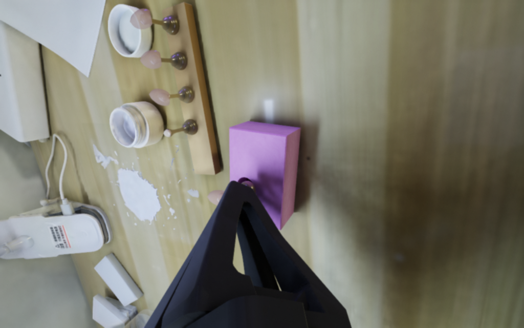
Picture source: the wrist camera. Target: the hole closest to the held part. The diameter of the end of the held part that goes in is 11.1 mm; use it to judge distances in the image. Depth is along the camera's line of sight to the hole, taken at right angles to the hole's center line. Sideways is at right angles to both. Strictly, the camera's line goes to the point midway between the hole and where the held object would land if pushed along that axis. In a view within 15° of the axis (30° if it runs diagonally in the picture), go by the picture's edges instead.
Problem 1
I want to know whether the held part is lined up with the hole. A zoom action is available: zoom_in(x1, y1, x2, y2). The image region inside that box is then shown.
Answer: zoom_in(190, 140, 290, 240)
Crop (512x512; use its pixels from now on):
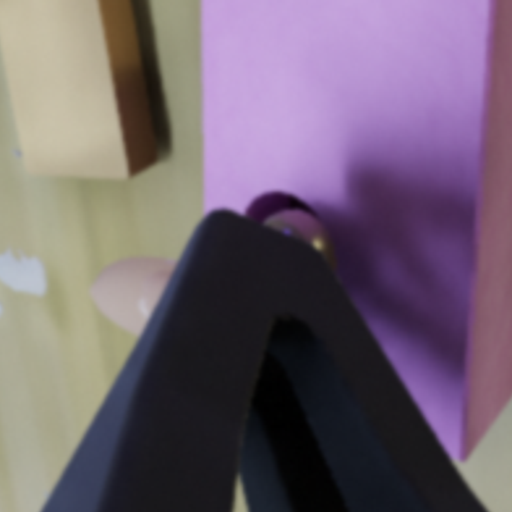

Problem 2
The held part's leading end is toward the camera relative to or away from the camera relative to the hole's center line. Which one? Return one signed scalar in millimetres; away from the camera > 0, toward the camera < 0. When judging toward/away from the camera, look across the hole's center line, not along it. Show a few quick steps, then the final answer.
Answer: Leading end at [300, 256], hole at [284, 237]
Gap along the axis ≈ 2.8 mm
Pushed straight in, it lands at [311, 247]
Its miss has a component of 15.7 px toward the camera
Scale that way ≈ 6.65 px/mm
Offset = 15.7 / 6.65 = 2.4 mm
Answer: -2.4

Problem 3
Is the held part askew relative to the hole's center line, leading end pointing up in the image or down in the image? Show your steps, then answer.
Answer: Leading end at [300, 256]
20 mm back along its center line: [182, 291]
If it were straight, that would be at [207, 330]
The difference has a component of 46.4 px up in the image
At about 9.57 px/mm, that's 46.4 / 9.57 = 4.8 mm
Its back end leans asin(4.8 / 20) = 14° that way, so its leading end points down in the image
Answer: Down

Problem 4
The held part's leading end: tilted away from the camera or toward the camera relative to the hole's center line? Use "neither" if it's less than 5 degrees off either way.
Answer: neither

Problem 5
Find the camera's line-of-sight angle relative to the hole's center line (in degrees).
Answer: 38

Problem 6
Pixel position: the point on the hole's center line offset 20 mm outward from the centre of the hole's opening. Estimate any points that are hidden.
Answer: [192, 307]

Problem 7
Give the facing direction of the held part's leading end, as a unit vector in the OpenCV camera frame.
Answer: [0.58, -0.10, 0.81]

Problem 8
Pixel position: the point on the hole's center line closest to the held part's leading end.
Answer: [272, 246]
